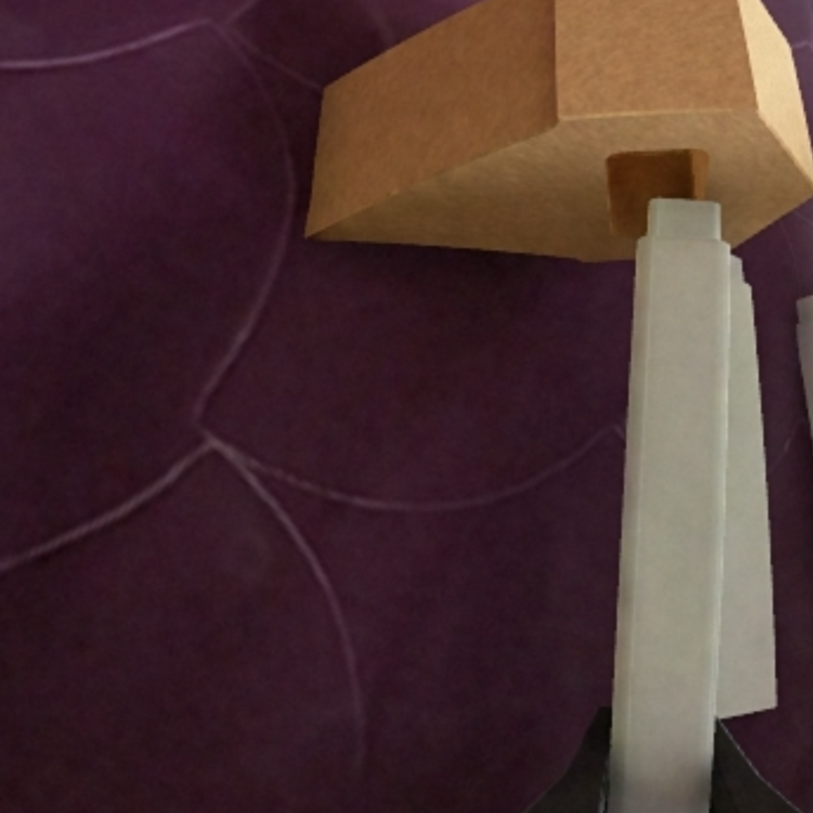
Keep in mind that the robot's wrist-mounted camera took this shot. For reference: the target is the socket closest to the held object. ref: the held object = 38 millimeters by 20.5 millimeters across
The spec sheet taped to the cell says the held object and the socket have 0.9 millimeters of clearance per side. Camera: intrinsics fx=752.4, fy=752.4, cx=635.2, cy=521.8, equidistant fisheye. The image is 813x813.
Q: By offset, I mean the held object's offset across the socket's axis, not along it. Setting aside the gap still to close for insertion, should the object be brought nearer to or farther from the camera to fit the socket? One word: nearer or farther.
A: nearer
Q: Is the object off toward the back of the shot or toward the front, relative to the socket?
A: Toward the back
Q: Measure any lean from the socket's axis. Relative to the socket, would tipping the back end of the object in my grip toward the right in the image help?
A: Yes
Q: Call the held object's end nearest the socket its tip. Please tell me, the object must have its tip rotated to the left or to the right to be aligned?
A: To the left.
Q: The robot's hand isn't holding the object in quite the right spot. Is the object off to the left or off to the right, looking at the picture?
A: It's off to the right.
